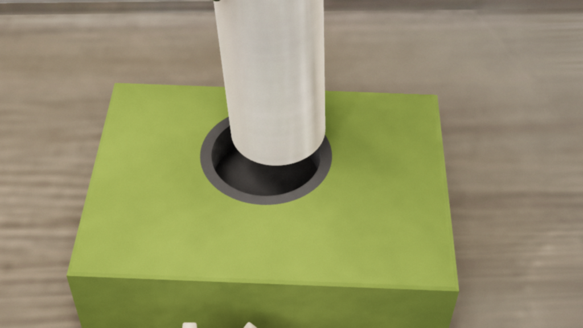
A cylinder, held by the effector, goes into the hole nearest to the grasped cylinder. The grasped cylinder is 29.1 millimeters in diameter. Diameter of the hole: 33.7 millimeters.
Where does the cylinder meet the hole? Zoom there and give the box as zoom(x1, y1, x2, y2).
zoom(110, 0, 410, 300)
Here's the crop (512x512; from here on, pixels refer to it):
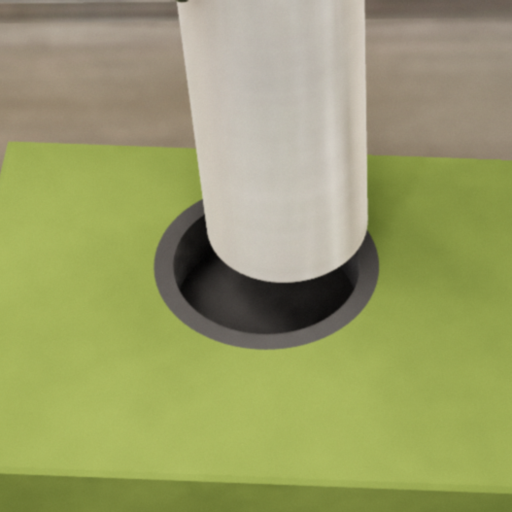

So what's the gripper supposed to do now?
Tilt the cylinder's back end 3° to the right, pivoting on its lower end. Move the cylinder 3.7 mm to the left and 5.8 mm toward the viewer. Then push it straight in.

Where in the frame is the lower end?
[287, 222]

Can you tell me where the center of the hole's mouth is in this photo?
[266, 262]

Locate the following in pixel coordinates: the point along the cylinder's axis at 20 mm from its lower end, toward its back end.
[281, 142]

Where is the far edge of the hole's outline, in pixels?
[267, 197]

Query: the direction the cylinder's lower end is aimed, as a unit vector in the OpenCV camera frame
[0.04, 0.66, 0.75]

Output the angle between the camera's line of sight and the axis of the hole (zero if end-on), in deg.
43

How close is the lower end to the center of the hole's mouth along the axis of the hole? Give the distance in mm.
4.4 mm

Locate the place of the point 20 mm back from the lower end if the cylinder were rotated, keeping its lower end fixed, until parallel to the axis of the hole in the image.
[288, 140]

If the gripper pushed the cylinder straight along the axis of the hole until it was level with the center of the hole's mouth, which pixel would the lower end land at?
[287, 239]

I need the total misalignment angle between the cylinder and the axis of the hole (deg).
3
